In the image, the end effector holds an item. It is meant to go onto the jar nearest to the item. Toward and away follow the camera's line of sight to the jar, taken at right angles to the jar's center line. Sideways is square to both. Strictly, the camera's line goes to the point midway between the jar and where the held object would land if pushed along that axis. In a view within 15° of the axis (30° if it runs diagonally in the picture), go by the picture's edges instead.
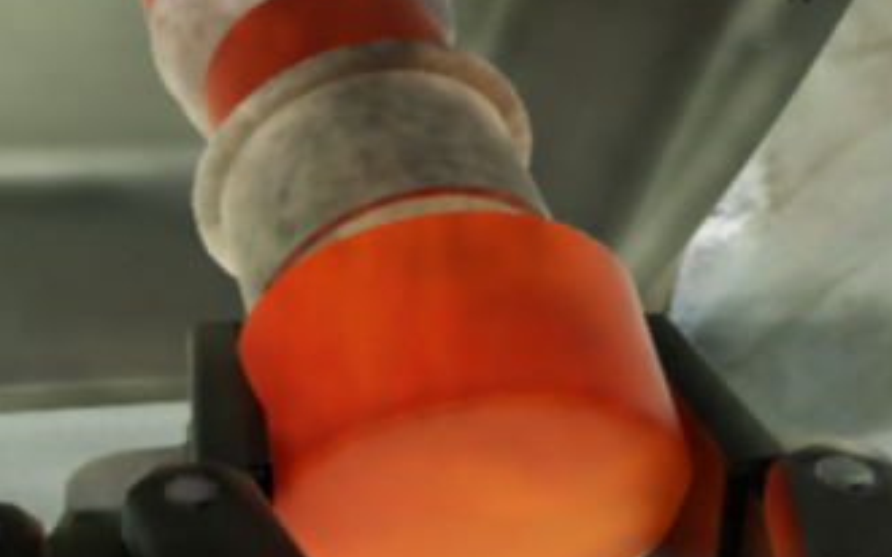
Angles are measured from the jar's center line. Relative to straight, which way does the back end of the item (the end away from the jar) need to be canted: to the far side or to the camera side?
Camera side

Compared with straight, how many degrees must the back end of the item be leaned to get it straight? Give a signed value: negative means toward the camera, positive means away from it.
-2°

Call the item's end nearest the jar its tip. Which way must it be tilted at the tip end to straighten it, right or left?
left

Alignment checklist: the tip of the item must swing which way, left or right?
left

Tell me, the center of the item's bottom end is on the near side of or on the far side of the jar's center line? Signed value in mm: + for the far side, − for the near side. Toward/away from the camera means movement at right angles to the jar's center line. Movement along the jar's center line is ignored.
-8.9

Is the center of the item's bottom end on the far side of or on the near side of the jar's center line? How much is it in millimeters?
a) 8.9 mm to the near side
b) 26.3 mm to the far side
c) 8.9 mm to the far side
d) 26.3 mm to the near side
a
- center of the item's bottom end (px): (435, 340)
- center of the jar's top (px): (412, 305)
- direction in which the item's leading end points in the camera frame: [-0.06, -0.74, 0.67]
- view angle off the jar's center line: 51°
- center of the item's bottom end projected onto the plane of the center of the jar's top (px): (401, 257)
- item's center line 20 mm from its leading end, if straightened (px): (496, 489)
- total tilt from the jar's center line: 9°
